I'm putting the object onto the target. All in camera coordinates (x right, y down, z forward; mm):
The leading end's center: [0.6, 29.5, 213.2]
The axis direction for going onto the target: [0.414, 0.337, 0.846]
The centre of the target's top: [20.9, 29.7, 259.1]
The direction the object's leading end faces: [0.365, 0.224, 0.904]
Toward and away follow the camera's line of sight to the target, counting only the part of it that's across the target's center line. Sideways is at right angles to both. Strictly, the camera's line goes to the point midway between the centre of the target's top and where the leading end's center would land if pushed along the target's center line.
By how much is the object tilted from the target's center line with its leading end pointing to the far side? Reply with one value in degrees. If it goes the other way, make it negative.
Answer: 7

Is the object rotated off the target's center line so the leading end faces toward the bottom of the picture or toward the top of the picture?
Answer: up

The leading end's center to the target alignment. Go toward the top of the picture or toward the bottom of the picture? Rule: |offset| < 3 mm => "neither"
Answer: up

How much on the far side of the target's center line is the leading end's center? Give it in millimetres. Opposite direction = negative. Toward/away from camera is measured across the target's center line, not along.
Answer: -8.9
